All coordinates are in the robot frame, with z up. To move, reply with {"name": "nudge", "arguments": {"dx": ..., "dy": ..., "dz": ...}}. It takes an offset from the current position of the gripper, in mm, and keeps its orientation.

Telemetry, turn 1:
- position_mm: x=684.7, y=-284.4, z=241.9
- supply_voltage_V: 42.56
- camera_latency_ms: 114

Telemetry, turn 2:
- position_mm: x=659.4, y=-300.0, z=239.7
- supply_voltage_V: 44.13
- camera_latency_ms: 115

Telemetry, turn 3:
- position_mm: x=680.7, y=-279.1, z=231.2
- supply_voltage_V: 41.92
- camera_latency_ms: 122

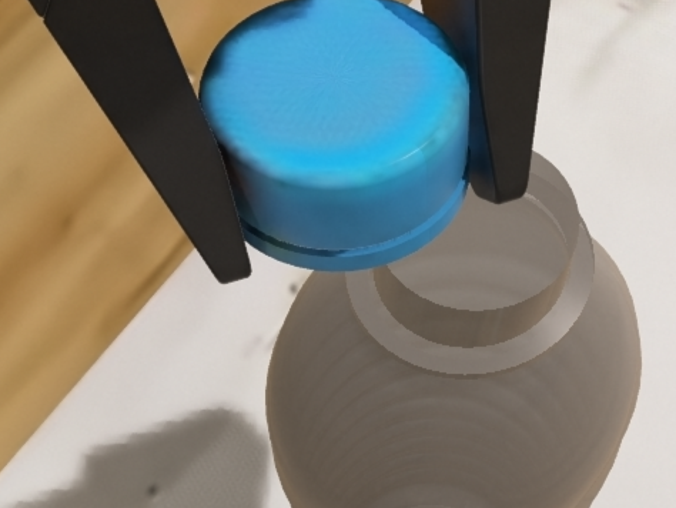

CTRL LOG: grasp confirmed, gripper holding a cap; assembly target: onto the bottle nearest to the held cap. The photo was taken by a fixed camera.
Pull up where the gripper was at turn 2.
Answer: x=659.4, y=-300.0, z=239.7
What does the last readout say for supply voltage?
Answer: 41.92 V
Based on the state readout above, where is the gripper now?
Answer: x=680.7, y=-279.1, z=231.2
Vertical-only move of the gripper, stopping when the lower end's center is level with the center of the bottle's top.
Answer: {"name": "nudge", "arguments": {"dx": 0.0, "dy": 0.0, "dz": -3.1}}
